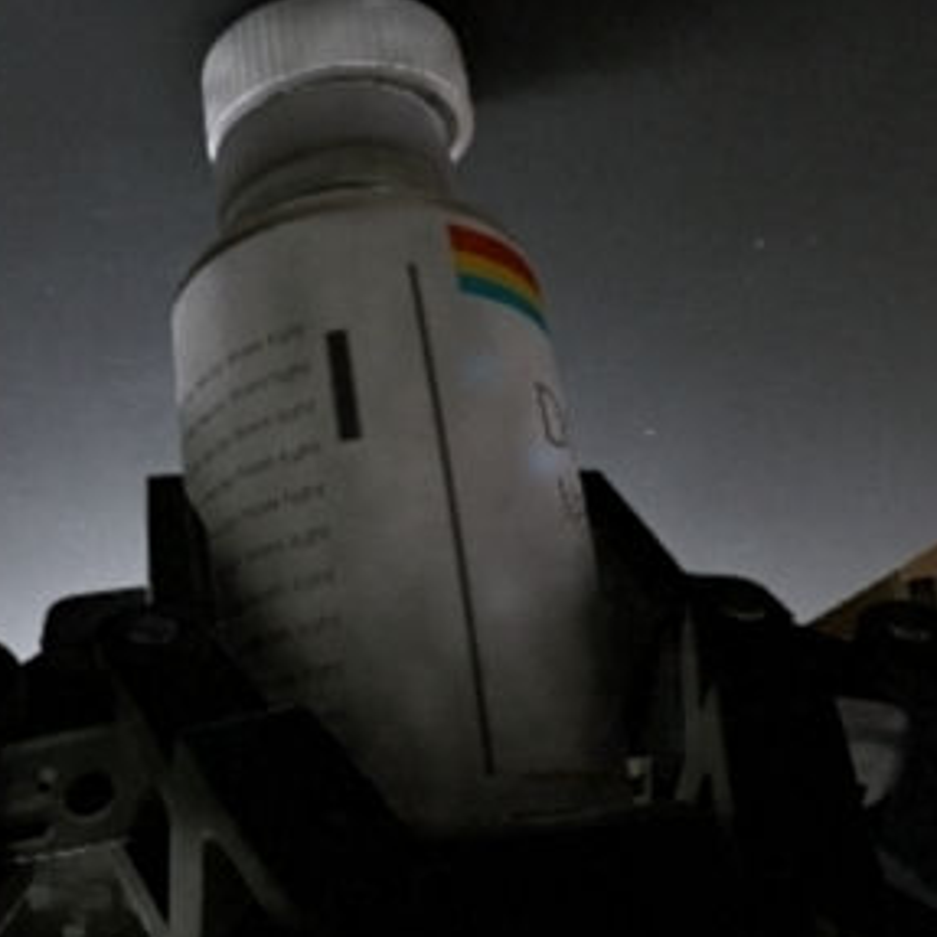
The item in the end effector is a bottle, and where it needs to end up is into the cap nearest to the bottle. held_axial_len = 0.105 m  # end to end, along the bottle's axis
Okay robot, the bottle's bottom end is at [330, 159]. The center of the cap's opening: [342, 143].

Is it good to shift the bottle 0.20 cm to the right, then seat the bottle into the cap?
Not yet. Swing the bottle's back end 6° away from the viewer, pivoting on its leading end. Then make that move, and guide it straight in.
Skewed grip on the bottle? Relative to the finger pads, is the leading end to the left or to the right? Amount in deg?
2° left
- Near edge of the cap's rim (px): [332, 75]
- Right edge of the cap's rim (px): [459, 128]
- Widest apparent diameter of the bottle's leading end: 235 px
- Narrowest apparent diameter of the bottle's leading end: 142 px
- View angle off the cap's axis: 58°
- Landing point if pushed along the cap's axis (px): [328, 143]
